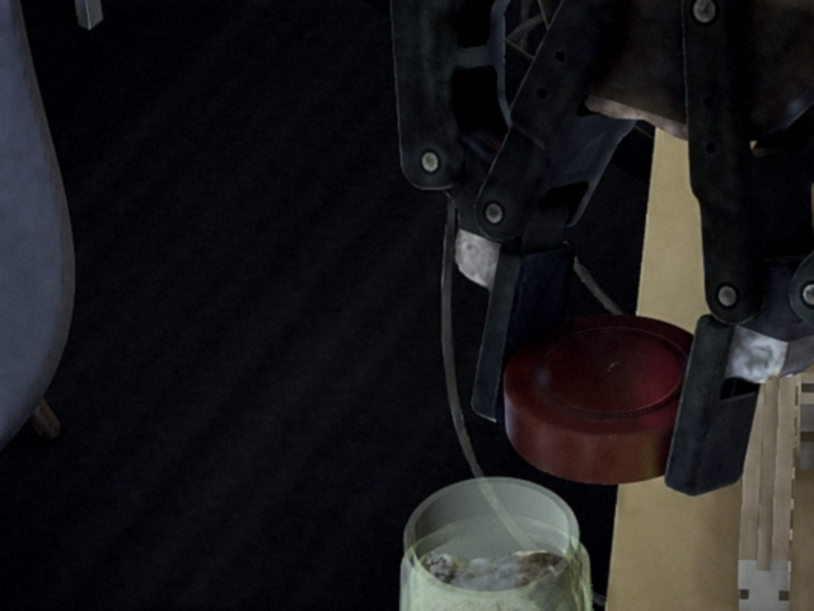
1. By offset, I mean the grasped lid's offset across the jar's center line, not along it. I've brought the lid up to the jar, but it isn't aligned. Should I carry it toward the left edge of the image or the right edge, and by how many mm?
The left edge, 27.1 mm

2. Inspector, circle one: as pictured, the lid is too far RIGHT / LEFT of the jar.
Right

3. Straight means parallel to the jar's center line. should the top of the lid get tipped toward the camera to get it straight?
yes

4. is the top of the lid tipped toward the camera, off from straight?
no

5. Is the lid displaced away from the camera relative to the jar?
No

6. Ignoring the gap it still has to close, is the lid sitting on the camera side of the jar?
Yes
